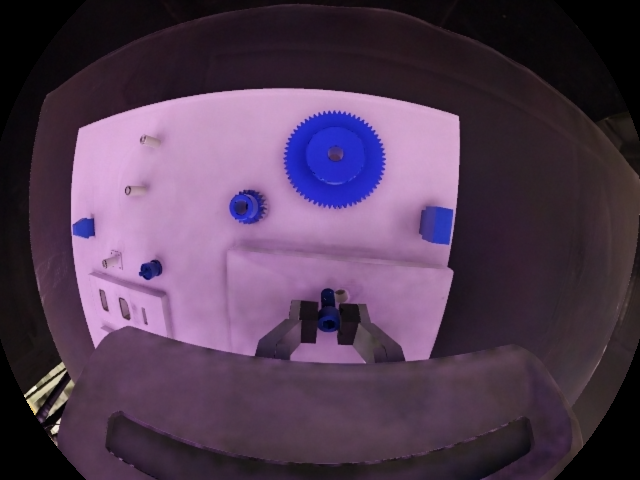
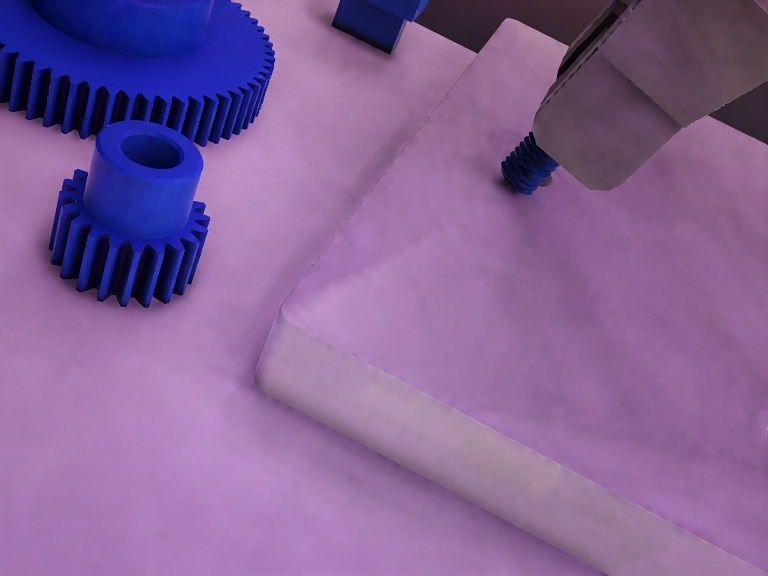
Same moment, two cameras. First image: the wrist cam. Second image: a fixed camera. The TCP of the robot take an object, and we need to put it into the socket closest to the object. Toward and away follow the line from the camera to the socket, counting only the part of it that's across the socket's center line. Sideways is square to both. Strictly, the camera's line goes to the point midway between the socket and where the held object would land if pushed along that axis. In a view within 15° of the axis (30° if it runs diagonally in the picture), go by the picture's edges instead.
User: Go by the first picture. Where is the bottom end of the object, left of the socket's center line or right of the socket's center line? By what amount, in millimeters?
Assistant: 8.0 mm left
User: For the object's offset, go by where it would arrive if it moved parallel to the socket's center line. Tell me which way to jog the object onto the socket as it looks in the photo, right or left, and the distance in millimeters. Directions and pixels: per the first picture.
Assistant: Right, 8.0 millimeters
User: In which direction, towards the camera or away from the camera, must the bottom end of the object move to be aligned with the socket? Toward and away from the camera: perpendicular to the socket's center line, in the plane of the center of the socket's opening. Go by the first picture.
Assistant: away
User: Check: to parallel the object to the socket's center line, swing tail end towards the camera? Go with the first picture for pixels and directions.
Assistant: yes
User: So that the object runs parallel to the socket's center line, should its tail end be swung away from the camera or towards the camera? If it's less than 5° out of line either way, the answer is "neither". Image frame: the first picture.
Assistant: towards
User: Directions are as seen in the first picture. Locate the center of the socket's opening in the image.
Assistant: [340, 296]
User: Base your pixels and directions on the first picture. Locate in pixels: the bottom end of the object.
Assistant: [327, 292]
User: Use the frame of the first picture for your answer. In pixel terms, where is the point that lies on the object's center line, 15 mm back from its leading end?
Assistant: [328, 309]
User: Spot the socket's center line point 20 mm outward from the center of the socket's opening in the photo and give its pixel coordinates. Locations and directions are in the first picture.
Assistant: [342, 310]
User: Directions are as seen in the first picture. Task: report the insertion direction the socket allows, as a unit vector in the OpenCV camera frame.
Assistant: [0.03, -0.15, 0.99]
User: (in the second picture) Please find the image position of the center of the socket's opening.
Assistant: [531, 171]
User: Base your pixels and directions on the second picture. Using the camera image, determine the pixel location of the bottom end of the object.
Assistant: [515, 178]
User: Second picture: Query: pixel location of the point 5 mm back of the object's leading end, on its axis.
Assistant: [533, 160]
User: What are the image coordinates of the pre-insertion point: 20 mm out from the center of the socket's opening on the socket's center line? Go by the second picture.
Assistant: [578, 83]
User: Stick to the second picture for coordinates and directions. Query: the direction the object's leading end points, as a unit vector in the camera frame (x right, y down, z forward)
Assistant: [-0.58, 0.61, 0.54]
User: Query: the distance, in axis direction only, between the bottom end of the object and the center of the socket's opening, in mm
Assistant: 1.3
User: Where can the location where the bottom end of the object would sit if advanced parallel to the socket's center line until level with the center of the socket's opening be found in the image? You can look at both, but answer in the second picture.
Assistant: [512, 184]
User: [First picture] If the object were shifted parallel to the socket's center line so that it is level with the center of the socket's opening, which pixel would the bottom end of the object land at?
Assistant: [327, 292]
